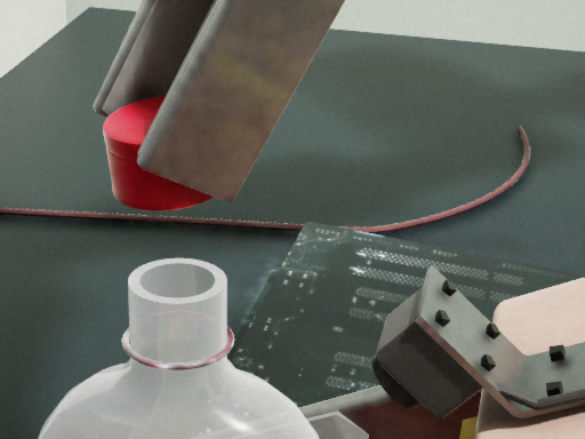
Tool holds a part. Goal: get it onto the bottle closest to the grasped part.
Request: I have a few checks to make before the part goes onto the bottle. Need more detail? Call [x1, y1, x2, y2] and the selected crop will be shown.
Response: [60, 100, 330, 370]
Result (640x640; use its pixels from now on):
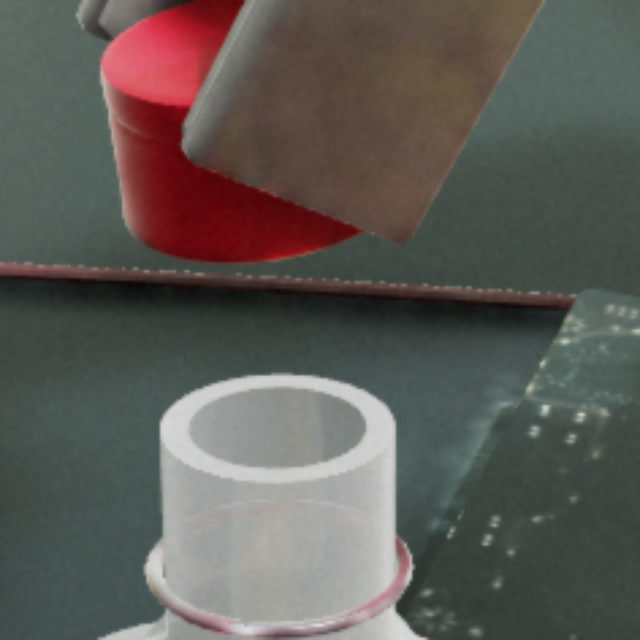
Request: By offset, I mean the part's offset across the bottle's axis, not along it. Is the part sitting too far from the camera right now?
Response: Yes
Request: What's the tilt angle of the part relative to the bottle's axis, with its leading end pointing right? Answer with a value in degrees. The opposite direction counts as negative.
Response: 7
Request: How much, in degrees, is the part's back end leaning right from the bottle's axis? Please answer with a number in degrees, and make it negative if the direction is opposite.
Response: -7
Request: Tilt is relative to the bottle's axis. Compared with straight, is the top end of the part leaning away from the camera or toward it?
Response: Toward
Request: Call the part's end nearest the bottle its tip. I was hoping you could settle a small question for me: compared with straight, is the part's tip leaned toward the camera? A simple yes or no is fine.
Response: No
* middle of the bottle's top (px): (277, 426)
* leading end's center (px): (268, 195)
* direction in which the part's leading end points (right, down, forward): [0.10, 0.88, 0.46]
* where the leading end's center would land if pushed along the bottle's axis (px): (271, 406)
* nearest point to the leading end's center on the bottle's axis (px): (275, 214)
